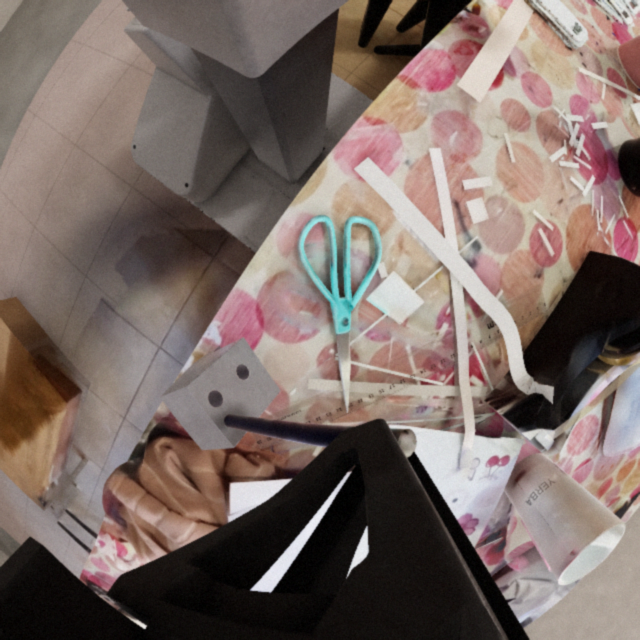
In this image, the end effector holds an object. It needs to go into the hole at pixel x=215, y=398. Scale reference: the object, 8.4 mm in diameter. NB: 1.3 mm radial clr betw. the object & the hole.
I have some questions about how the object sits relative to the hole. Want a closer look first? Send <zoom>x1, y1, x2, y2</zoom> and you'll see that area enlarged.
<zoom>180, 360, 280, 460</zoom>
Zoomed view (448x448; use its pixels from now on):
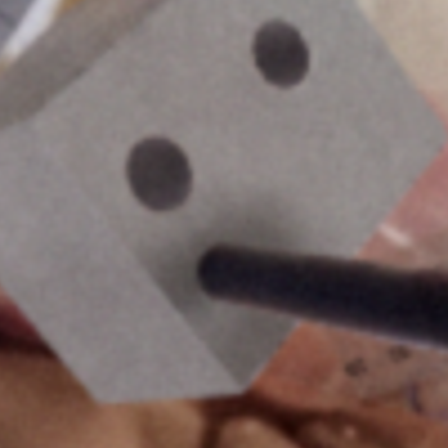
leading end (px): (224, 271)

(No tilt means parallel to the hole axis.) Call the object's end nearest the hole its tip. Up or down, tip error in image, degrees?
Up 7°

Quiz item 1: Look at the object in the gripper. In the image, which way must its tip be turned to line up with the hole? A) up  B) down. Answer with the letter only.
B
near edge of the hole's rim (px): (127, 180)
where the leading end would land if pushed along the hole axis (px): (206, 275)
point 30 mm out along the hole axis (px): (285, 135)
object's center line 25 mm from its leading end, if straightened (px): (334, 249)

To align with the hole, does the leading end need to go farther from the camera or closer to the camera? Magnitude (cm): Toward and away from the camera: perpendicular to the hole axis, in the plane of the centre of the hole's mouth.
0.32 cm closer

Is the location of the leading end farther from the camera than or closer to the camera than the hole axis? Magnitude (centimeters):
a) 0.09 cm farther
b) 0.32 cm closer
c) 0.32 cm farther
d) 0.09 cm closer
c

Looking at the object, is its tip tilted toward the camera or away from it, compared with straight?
away
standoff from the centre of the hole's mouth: 0.45 cm
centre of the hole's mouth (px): (159, 174)
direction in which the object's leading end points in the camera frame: [-0.59, 0.21, 0.78]
